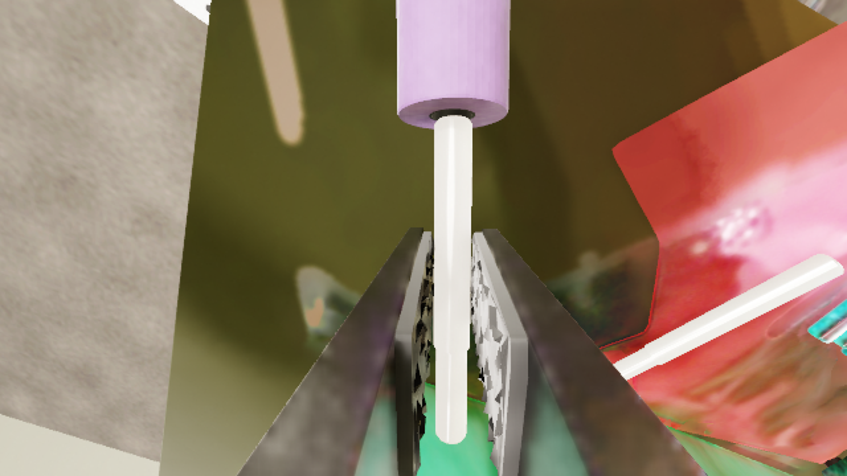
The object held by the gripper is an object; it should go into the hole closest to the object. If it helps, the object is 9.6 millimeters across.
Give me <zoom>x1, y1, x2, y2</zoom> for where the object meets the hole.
<zoom>380, 30, 590, 240</zoom>
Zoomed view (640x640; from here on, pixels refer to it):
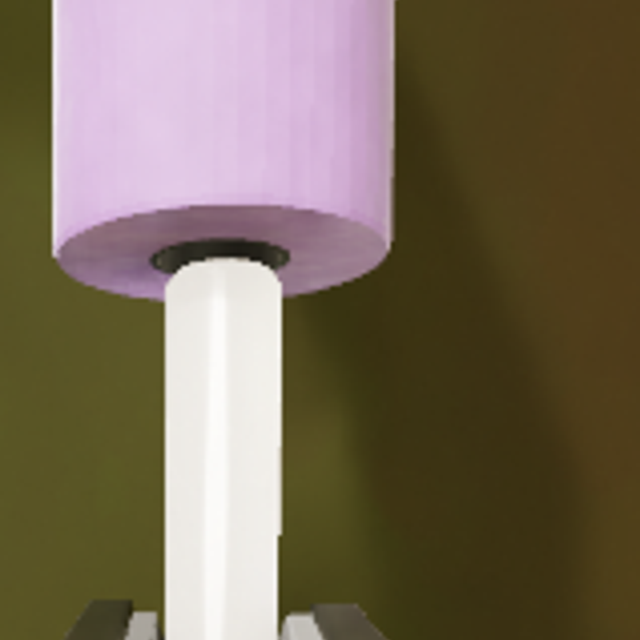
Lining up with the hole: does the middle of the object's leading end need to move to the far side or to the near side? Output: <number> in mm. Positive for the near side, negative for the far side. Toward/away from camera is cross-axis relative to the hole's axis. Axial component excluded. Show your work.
Leading end at (223, 273), hole at (219, 260)
Gap along the axis ≈ 1.5 mm
Pushed straight in, it lands at (223, 254)
Its miss has a component of 6.1 px to the near side
Scale that way ≈ 3.5 px/mm
Offset = 6.1 / 3.5 = 1.7 mm
Answer: -1.7
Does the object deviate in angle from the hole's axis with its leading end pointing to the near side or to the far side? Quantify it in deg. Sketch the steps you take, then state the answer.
If it were straight, the object would be seen about 75° from end-on
It's seen about 75° from end-on
Its tail end leans 75 - 75 = 0°
Answer: 0°
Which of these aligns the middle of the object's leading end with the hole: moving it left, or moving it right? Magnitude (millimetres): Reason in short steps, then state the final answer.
Leading end at (223, 273), hole at (219, 260)
Gap along the axis ≈ 1.5 mm
Pushed straight in, it lands at (223, 254)
Its miss has a component of 3.8 px right
Scale that way ≈ 11.9 px/mm
Offset = 3.8 / 11.9 = 0.3 mm
Answer: 0.3 mm left
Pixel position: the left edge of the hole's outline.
(156, 262)
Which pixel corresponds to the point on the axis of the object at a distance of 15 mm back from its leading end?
(222, 454)
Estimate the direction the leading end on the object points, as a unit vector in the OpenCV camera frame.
[0.00, -1.00, -0.07]
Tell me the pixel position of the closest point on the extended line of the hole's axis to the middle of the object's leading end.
(219, 278)
